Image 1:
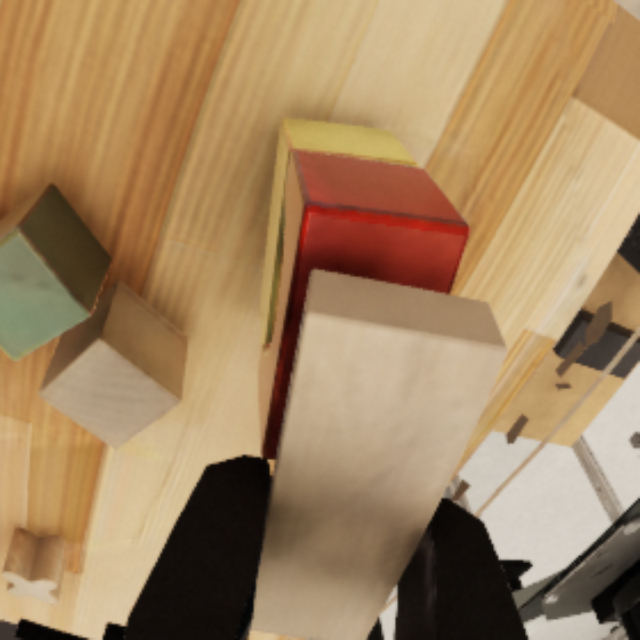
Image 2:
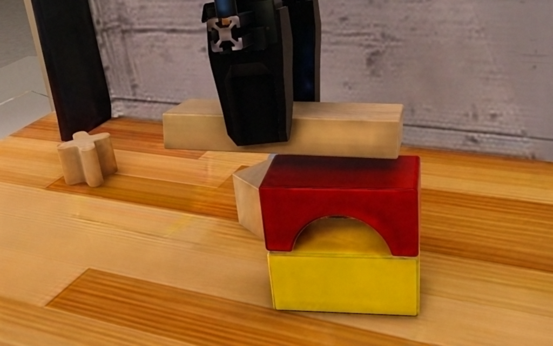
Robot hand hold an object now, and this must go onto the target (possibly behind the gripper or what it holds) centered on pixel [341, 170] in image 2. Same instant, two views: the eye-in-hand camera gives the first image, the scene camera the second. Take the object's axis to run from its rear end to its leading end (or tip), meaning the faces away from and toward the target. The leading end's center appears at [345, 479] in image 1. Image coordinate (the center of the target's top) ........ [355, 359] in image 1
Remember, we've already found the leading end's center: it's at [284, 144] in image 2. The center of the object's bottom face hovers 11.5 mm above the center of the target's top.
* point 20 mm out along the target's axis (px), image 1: [375, 435]
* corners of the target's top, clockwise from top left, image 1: [304, 203], [475, 226], [389, 466], [259, 462]
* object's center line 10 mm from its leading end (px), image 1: [343, 517]
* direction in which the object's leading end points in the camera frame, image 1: [0.09, -0.51, 0.85]
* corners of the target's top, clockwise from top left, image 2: [274, 153], [421, 154], [418, 190], [257, 186]
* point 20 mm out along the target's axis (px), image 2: [338, 123]
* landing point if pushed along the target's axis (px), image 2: [287, 170]
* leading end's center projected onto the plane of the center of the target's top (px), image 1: [337, 438]
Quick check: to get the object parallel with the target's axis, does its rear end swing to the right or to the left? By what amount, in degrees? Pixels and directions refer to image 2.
left, 4°
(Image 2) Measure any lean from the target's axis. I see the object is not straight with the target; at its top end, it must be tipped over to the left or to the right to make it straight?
It must be tipped to the left.
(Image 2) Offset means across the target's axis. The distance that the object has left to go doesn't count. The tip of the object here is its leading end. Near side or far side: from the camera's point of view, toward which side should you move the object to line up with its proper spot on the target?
Near side
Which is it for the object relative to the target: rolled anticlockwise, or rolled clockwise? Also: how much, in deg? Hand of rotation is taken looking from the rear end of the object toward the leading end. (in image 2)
0°
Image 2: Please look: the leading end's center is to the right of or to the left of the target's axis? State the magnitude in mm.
left, 21.3 mm
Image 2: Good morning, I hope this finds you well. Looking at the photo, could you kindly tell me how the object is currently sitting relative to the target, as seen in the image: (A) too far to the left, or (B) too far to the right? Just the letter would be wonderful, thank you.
A
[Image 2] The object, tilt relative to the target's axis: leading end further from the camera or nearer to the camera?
nearer
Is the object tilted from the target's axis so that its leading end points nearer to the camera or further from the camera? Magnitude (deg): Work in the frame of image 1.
further, 6°
